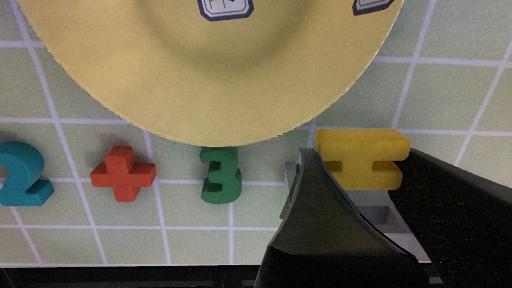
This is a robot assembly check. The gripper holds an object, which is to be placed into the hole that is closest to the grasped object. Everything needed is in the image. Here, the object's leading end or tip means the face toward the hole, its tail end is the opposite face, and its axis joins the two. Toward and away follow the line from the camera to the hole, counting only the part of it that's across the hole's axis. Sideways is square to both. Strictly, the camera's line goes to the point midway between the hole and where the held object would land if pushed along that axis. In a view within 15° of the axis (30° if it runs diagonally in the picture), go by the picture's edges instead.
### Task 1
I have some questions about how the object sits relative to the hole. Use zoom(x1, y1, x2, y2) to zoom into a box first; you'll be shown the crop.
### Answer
zoom(260, 108, 440, 288)
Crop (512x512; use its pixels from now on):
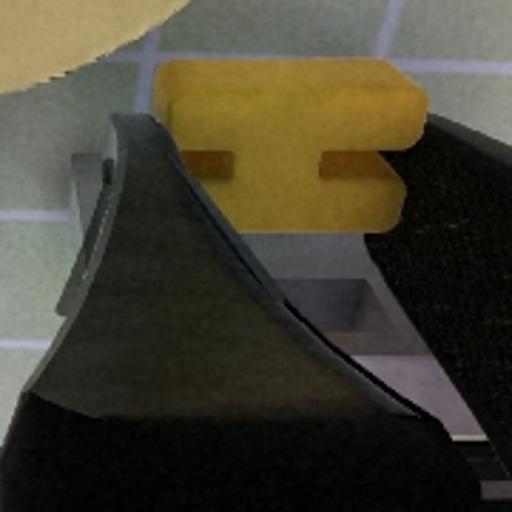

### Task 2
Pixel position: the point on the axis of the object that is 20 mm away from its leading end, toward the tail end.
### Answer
(284, 89)

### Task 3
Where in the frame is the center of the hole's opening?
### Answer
(270, 303)

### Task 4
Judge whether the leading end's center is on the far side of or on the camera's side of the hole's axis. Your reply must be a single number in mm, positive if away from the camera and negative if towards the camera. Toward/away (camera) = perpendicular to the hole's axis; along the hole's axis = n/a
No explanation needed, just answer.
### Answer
-2.6

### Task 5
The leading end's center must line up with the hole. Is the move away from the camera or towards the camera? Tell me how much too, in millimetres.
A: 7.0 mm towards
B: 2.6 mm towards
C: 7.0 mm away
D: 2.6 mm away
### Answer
D

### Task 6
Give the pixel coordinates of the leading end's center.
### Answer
(263, 213)

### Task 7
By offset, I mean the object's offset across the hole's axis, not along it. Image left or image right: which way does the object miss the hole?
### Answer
Image left

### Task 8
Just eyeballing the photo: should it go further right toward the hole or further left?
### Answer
It should go further right.

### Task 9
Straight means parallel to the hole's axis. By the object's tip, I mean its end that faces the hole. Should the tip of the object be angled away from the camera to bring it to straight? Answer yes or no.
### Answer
yes

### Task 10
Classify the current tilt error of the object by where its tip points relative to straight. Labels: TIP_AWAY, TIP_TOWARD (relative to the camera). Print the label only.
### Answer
TIP_TOWARD

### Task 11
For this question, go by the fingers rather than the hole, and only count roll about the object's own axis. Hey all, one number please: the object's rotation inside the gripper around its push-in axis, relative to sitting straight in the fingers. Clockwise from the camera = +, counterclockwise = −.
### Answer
3°

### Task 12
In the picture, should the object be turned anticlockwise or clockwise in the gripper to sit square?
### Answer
anticlockwise

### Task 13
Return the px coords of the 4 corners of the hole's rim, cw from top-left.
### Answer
(154, 278), (366, 278), (398, 332), (167, 331)

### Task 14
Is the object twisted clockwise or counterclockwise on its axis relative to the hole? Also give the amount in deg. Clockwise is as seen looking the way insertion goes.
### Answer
0°

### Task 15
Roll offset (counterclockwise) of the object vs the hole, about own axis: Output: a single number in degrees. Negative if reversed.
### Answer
0

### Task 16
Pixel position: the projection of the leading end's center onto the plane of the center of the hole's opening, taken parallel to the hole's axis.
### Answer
(245, 308)

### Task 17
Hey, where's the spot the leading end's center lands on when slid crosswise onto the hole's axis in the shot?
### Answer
(290, 209)

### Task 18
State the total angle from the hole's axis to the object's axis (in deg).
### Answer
3°
